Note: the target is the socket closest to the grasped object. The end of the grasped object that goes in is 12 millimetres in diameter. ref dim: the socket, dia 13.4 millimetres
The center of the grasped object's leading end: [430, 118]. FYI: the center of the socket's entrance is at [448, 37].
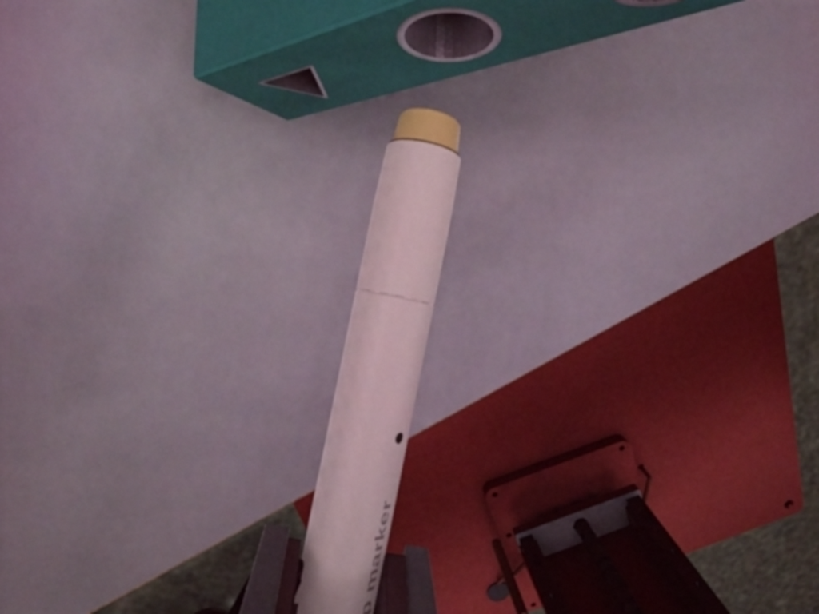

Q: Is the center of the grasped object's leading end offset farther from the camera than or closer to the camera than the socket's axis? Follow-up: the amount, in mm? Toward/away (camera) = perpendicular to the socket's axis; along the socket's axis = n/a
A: farther, 3 mm
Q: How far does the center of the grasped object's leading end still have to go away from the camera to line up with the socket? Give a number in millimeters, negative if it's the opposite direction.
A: -3
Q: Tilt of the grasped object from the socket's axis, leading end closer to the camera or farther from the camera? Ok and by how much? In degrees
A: closer, 2 deg
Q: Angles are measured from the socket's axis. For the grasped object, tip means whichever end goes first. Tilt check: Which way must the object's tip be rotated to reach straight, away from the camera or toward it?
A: The tip must be rotated 2° away from the camera.
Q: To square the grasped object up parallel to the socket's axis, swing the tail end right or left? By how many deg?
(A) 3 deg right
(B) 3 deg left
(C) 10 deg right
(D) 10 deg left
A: C
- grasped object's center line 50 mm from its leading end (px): [366, 439]
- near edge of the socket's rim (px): [449, 12]
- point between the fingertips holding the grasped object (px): [335, 589]
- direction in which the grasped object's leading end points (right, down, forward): [0.19, -0.98, 0.02]
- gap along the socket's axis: 11 mm
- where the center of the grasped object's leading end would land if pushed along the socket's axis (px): [432, 47]
